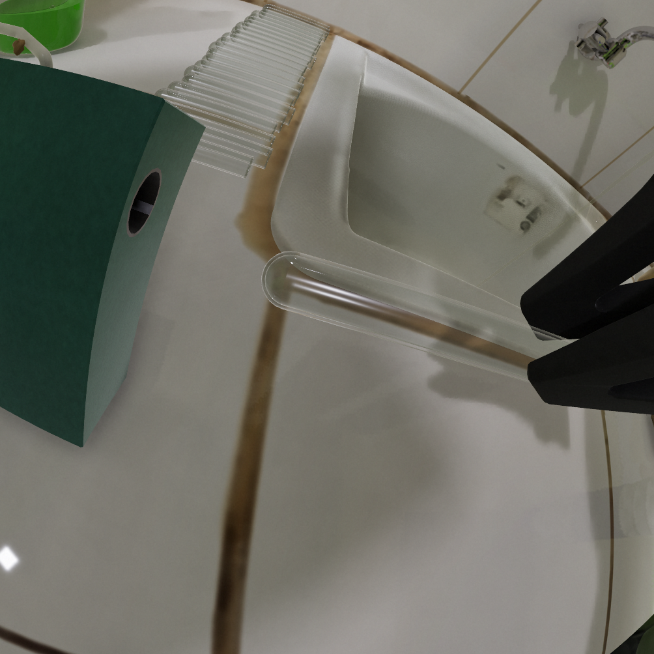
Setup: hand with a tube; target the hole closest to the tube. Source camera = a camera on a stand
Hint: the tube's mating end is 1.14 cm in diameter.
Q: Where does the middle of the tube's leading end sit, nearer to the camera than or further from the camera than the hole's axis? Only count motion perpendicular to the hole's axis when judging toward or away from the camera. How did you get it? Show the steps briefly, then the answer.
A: Leading end at (263, 272), hole at (144, 202)
Gap along the axis ≈ 29.1 mm
Pushed straight in, it lands at (129, 219)
Its miss has a component of 7.5 px nearer to the camera
Scale that way ≈ 1.54 px/mm
Offset = 7.5 / 1.54 = 4.9 mm
So: nearer

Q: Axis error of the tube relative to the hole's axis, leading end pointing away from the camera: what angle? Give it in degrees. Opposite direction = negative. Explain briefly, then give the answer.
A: Leading end at (263, 272)
50 mm back along its center line: (504, 345)
If it were straight, that would be at (463, 355)
The difference has a component of 42.1 px nearer to the camera
At about 2.81 px/mm, that's 42.1 / 2.81 = 15.0 mm
Its tail end leans asin(15.0 / 50) = 17° that way, so its leading end points further from the camera
So: 17

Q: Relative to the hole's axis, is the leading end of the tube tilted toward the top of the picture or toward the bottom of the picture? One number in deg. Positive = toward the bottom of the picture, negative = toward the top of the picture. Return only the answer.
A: 6

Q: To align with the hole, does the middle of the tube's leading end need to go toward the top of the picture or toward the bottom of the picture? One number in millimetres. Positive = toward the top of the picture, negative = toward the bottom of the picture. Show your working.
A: Leading end at (263, 272), hole at (144, 202)
Gap along the axis ≈ 29.1 mm
Pushed straight in, it lands at (129, 219)
Its miss has a component of 20.8 px toward the bottom of the picture
Scale that way ≈ 5.01 px/mm
Offset = 20.8 / 5.01 = 4.2 mm
So: 4.2

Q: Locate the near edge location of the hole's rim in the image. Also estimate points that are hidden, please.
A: (134, 197)

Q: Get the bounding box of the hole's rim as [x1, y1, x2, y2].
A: [128, 171, 159, 233]

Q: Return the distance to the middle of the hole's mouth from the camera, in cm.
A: 8.0 cm

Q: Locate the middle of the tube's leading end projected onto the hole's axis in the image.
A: (270, 252)
